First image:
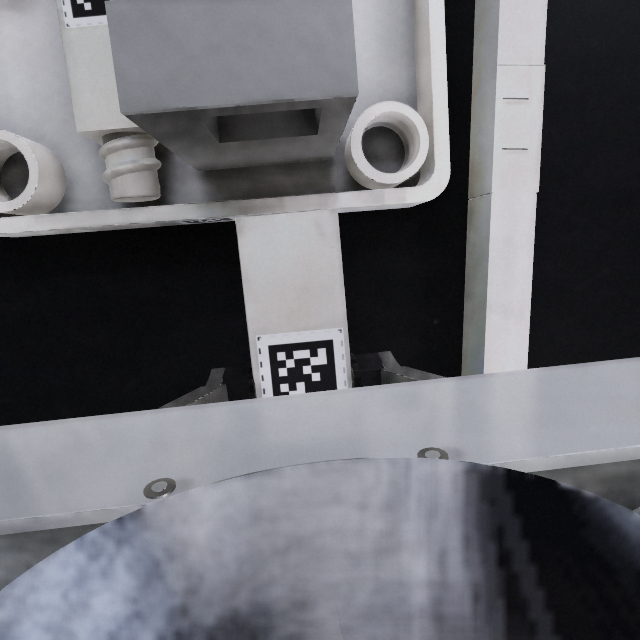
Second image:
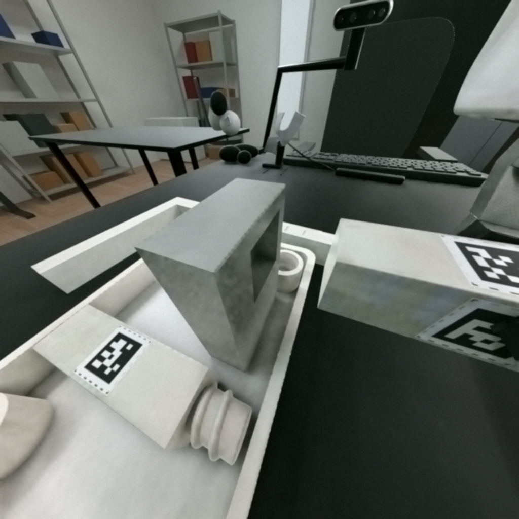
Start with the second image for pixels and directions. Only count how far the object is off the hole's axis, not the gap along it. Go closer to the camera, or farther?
Closer.
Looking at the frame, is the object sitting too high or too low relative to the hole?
Too high
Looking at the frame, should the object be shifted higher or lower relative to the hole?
Lower
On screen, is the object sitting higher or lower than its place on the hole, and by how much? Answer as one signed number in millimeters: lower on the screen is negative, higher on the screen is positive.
+4.2 mm
